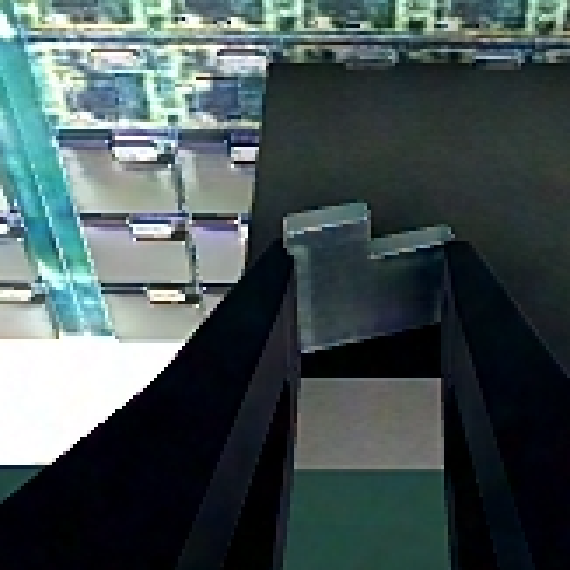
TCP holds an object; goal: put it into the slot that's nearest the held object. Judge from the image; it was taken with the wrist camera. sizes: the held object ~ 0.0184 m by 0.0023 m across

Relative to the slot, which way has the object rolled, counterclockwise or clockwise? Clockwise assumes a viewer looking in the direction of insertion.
counterclockwise

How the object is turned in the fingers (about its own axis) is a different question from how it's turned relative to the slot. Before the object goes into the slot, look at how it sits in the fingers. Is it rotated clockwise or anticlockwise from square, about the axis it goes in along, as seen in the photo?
It's rotated anticlockwise from square.

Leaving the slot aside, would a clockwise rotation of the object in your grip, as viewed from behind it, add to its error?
No

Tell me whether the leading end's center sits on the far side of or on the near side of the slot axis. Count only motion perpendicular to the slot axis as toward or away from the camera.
near side

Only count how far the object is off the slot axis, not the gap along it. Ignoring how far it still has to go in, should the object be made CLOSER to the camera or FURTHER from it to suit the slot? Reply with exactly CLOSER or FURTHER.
FURTHER

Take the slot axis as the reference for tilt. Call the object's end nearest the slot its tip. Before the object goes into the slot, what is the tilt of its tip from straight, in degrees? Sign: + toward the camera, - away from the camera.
+8°

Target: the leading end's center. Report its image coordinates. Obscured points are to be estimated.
(371, 331)

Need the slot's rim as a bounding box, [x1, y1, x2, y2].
[307, 304, 497, 354]

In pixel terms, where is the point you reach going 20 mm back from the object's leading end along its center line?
(371, 209)

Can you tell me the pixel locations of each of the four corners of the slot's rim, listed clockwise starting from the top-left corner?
(310, 304), (493, 304), (497, 354), (307, 354)

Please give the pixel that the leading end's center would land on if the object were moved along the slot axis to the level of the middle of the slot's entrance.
(371, 347)
